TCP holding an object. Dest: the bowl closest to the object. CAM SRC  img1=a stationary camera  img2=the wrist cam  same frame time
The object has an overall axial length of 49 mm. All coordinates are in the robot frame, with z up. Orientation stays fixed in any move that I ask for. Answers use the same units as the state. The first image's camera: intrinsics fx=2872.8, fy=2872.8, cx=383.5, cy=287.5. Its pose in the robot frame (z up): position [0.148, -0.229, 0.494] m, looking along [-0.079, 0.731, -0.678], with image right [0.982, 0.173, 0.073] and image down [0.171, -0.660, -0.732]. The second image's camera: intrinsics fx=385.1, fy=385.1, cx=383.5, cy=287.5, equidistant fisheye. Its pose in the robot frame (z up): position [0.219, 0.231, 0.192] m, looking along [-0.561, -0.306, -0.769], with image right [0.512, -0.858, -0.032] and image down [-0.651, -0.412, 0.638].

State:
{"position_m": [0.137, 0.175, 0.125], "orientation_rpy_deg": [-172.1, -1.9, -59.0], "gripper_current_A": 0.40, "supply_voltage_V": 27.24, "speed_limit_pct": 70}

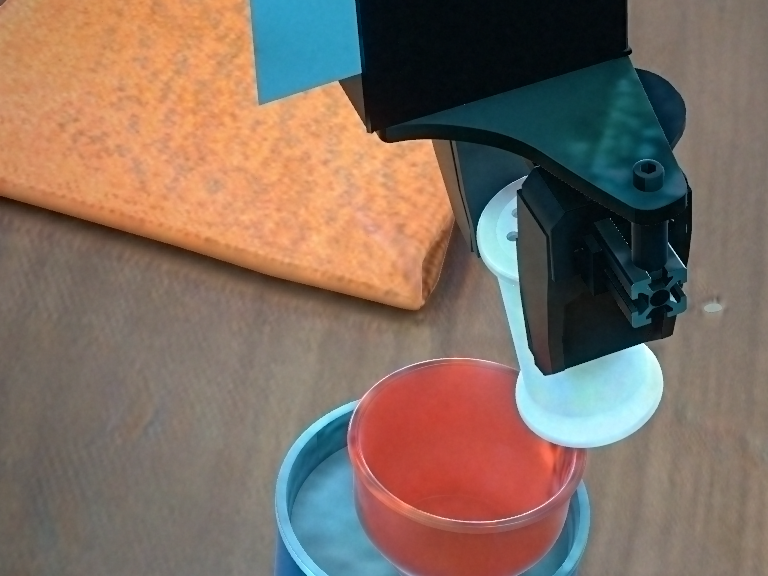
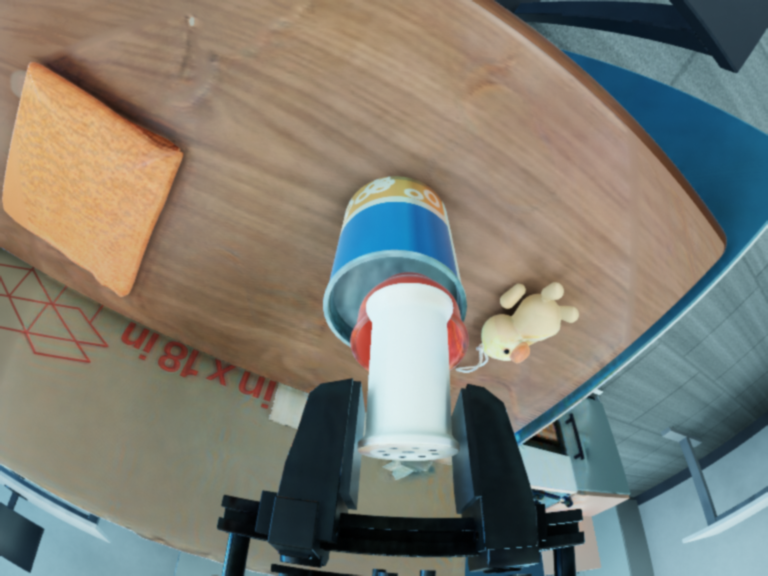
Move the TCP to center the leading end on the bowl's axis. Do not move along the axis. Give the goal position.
[0.115, 0.160, 0.125]
